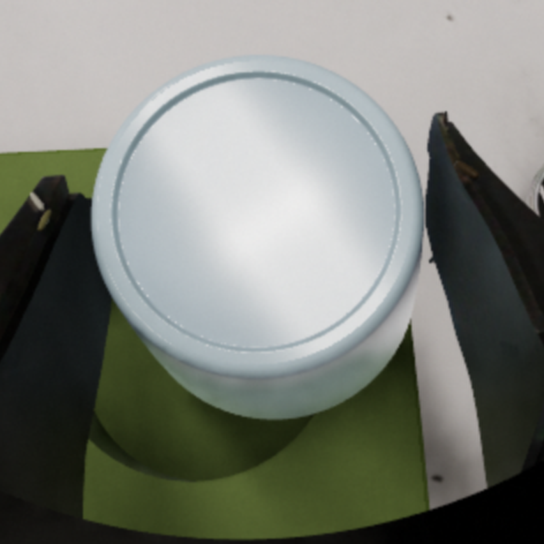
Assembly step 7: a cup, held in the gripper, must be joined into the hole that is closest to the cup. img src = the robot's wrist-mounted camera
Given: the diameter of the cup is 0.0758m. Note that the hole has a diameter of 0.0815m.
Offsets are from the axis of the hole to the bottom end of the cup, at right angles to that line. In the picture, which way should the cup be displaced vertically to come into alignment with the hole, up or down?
Down
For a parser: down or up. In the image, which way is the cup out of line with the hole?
up
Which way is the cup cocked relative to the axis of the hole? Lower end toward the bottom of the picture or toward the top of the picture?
up
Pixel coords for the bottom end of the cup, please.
(273, 275)
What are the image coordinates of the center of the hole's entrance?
(189, 334)
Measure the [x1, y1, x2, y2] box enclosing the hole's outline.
[48, 197, 336, 481]
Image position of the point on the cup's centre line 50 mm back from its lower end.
(264, 241)
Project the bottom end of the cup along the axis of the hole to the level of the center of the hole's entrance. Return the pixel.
(275, 287)
